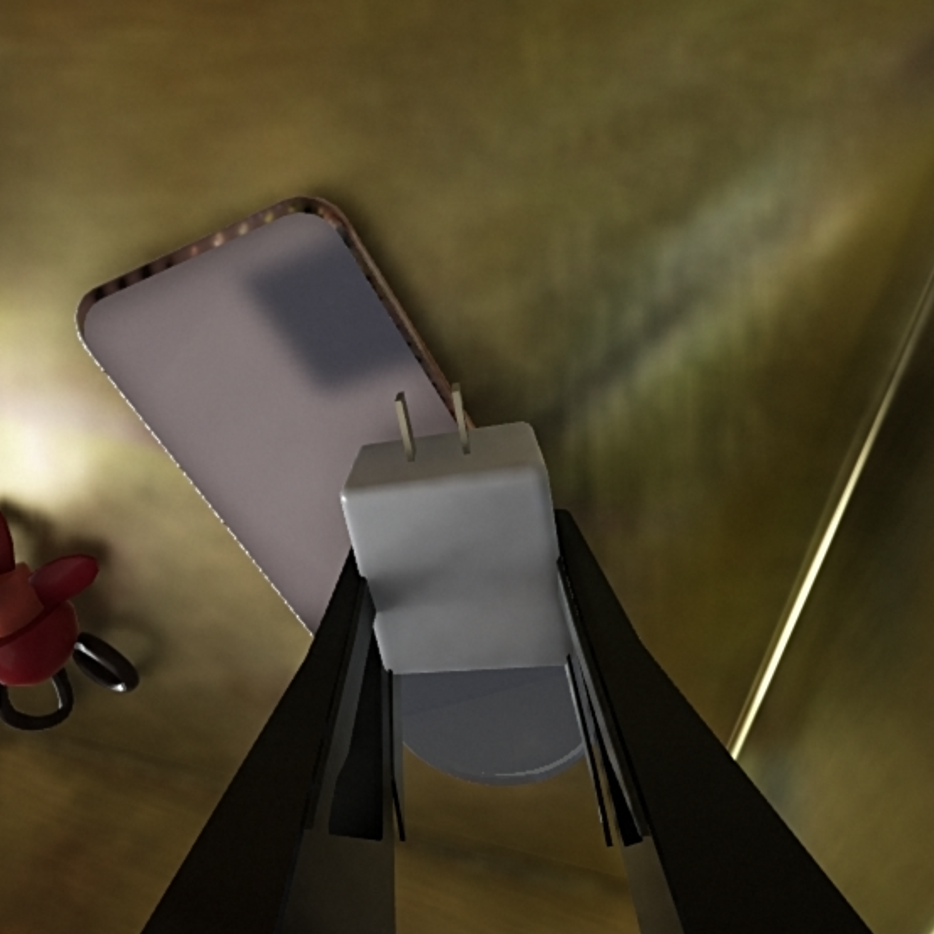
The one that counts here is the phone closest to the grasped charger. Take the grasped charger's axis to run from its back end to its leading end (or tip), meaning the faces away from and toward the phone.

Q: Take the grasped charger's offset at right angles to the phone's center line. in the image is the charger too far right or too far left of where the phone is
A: too far right
